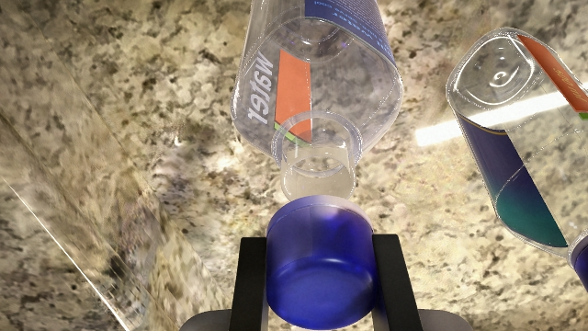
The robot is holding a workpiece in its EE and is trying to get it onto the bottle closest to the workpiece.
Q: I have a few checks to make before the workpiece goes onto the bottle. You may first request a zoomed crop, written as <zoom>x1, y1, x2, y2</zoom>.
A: <zoom>150, 31, 450, 331</zoom>
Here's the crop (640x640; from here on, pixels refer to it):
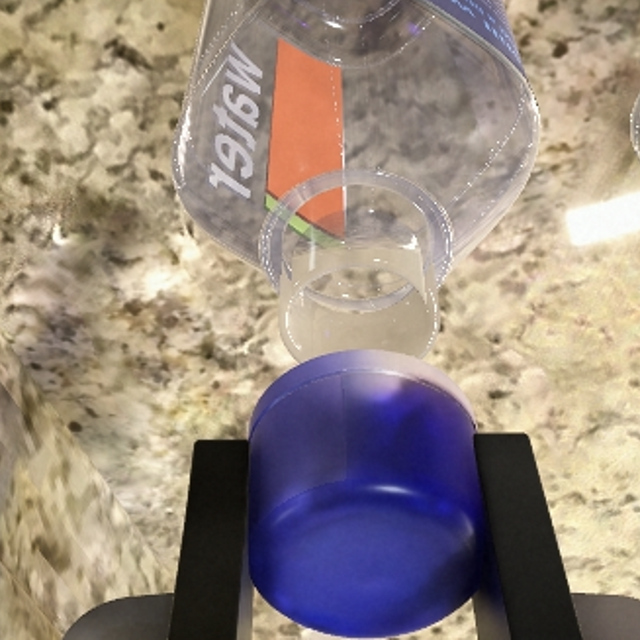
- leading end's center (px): (362, 434)
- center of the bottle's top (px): (359, 323)
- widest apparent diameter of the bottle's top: 162 px
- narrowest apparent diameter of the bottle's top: 126 px
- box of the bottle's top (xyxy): [277, 257, 439, 383]
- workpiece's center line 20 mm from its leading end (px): (368, 551)
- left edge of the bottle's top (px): (277, 326)
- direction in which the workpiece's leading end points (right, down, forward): [0.00, -0.60, 0.80]
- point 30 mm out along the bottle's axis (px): (364, 463)
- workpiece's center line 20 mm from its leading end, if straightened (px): (366, 551)
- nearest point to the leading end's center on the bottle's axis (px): (363, 448)
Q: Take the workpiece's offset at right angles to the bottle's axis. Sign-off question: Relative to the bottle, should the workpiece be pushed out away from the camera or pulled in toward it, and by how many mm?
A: Out away from the camera, 3 mm
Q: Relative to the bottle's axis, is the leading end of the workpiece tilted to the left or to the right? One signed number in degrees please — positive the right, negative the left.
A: -0.6
